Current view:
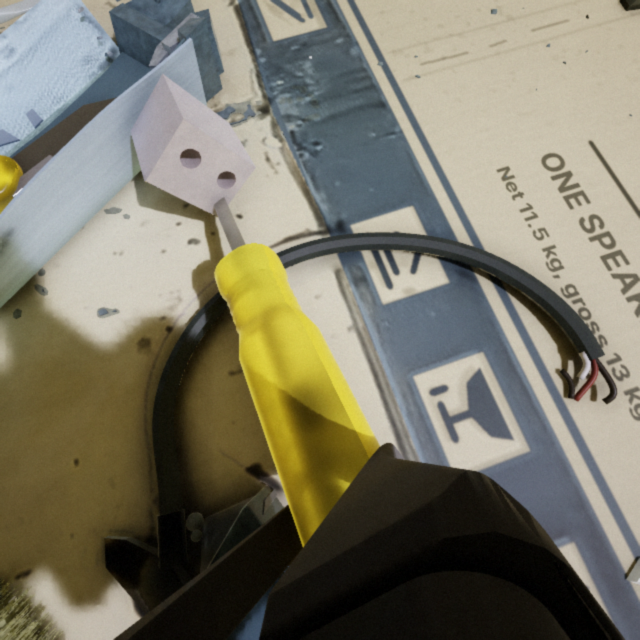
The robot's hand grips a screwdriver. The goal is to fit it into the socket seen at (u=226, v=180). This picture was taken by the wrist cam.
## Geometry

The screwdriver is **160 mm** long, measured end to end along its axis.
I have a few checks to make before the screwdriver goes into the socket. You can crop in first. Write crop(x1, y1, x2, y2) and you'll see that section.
crop(170, 130, 280, 240)
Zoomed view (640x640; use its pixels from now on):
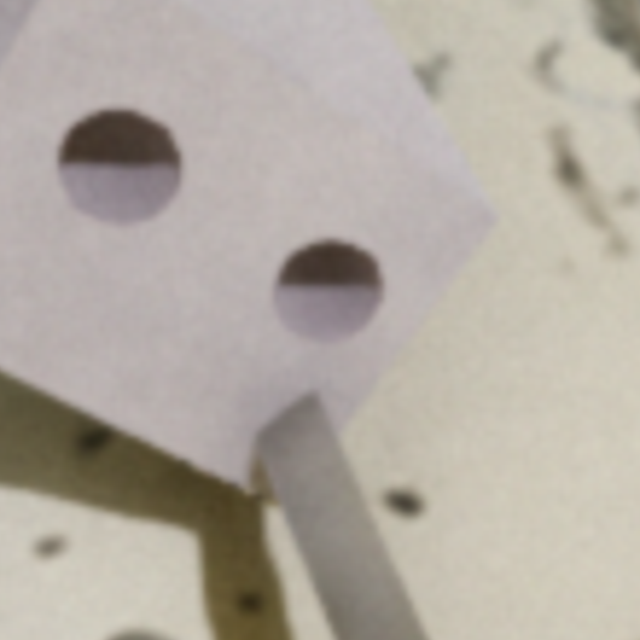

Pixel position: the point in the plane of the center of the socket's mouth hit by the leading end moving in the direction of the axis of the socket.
[283, 412]

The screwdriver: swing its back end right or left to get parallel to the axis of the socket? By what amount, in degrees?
Right, 1 deg

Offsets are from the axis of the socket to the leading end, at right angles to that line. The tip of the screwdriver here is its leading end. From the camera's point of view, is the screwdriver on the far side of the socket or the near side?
The far side

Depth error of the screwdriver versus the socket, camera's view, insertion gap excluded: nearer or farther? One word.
farther

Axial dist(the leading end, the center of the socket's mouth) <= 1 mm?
Yes

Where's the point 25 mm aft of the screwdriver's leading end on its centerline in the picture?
[367, 608]

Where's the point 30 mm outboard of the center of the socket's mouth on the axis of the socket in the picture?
[446, 524]

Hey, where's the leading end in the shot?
[284, 415]

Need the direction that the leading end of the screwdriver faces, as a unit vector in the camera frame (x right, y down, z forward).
[-0.39, -0.74, 0.55]

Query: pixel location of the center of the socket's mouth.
[329, 292]
